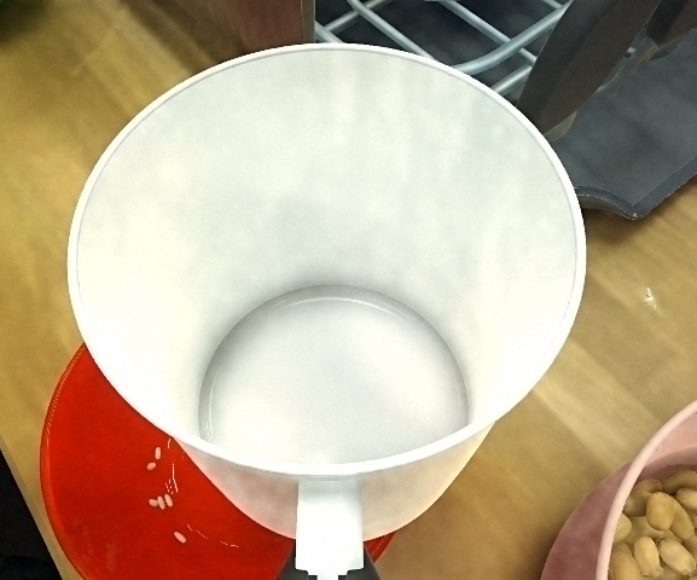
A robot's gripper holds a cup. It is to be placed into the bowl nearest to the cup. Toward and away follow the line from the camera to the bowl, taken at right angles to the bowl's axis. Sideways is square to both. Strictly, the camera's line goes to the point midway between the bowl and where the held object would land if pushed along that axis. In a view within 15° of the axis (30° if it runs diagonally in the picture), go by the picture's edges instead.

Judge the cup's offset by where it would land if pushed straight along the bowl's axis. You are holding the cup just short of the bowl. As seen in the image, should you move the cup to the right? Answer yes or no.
No

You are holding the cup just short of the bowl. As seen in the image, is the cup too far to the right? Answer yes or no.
Yes

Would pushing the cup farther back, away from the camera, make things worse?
No
